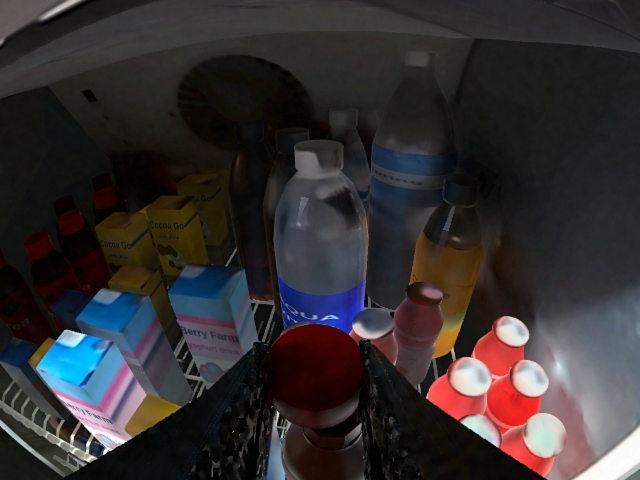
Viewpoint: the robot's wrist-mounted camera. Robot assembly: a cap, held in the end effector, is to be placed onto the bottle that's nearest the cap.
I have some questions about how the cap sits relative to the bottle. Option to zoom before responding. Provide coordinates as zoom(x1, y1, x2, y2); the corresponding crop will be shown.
zoom(190, 270, 400, 480)
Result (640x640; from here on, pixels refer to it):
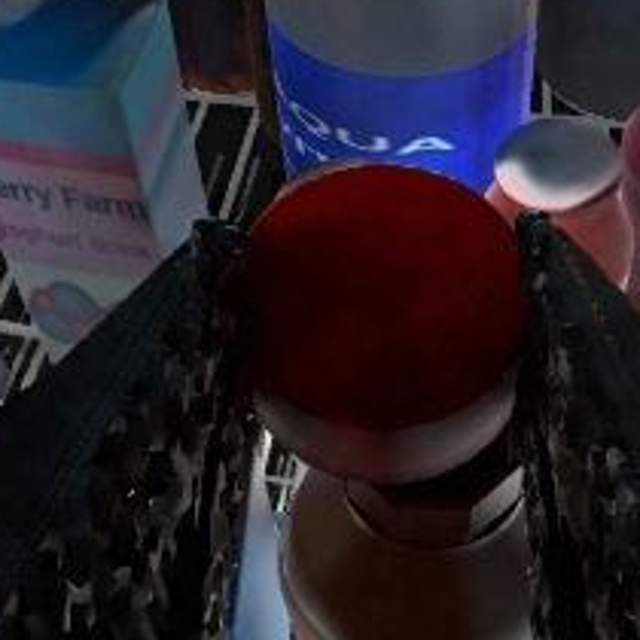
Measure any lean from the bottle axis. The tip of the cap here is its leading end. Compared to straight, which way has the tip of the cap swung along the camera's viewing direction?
Away from the camera
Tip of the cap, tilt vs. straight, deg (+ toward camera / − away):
-12°
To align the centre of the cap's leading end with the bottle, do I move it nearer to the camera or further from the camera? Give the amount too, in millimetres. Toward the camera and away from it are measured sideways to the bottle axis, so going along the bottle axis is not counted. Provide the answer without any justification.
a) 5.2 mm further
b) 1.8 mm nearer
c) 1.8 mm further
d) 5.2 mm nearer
a
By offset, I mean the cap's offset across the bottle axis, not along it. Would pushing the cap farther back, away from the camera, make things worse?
No
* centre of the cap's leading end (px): (384,348)
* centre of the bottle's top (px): (434,430)
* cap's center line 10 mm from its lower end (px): (382,310)
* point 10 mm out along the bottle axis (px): (434,391)
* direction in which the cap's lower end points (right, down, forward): [0.01, 0.74, 0.68]
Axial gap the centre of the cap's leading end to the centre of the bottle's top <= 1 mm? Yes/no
no
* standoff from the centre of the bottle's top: 27.8 mm
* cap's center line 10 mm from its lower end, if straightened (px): (381,293)
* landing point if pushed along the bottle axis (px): (389,464)
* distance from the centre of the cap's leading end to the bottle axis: 7.8 mm
